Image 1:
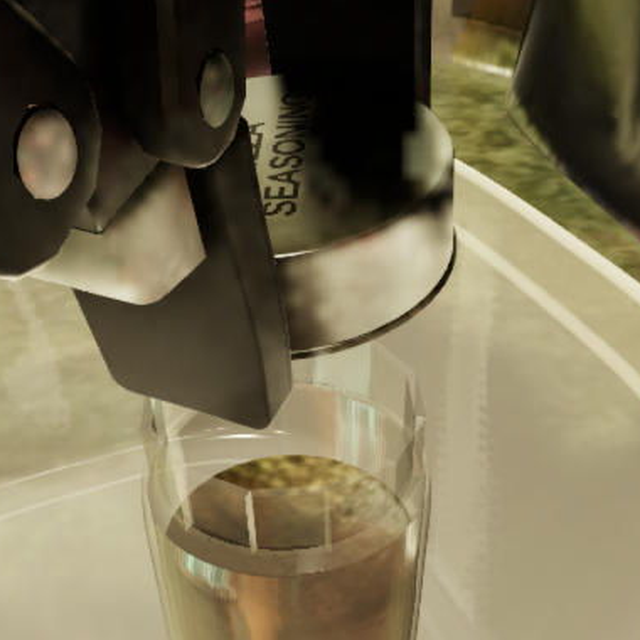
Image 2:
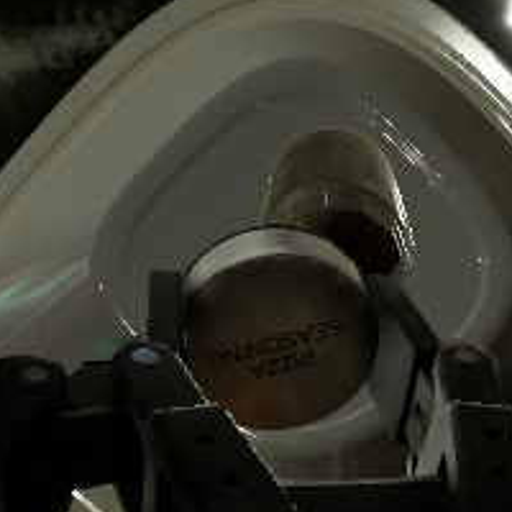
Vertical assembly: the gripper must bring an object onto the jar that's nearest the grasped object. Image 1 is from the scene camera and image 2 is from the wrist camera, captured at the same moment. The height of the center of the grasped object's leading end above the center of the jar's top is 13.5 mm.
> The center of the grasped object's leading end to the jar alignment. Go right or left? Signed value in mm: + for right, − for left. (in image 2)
13
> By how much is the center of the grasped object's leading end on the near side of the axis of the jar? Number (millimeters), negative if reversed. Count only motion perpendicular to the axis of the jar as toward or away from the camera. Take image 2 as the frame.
-5
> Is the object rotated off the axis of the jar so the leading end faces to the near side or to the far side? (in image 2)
near side
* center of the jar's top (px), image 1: [284, 398]
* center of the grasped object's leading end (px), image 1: [290, 253]
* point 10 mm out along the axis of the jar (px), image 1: [281, 334]
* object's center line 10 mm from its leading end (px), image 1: [279, 185]
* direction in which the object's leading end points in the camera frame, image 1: [0.06, 0.64, 0.77]
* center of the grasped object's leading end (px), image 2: [272, 315]
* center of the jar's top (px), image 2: [333, 277]
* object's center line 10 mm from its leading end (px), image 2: [275, 338]
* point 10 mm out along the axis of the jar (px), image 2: [333, 295]
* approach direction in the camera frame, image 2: [0.21, -0.36, 0.91]
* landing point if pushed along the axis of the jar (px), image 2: [276, 291]
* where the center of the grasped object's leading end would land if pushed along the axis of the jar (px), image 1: [293, 338]
